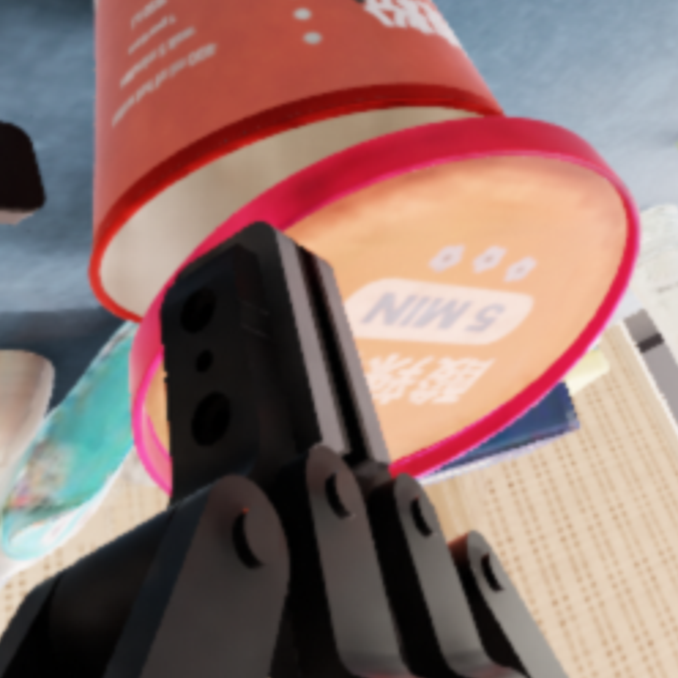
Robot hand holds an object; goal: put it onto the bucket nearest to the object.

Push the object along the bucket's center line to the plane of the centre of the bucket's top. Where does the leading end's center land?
[362, 224]

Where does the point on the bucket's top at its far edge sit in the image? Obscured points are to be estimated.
[350, 303]

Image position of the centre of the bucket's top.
[324, 236]

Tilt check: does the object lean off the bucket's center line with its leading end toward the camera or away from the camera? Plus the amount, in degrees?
14° away

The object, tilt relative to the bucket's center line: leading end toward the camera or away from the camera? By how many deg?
14° away

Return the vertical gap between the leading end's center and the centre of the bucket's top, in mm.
24

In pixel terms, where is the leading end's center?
[393, 311]

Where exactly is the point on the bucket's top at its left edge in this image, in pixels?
[107, 312]

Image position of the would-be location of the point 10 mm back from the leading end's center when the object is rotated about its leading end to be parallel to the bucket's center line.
[407, 352]

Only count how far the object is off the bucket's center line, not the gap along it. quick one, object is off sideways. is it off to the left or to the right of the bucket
to the right

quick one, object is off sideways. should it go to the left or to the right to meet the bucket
to the left

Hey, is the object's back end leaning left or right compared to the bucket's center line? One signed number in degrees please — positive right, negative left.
3

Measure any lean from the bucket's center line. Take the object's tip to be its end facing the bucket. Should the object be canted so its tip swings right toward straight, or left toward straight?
Right

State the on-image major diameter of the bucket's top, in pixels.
460

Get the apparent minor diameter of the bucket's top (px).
187

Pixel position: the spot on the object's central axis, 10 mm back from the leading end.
[408, 347]

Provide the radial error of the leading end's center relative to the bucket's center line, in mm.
10
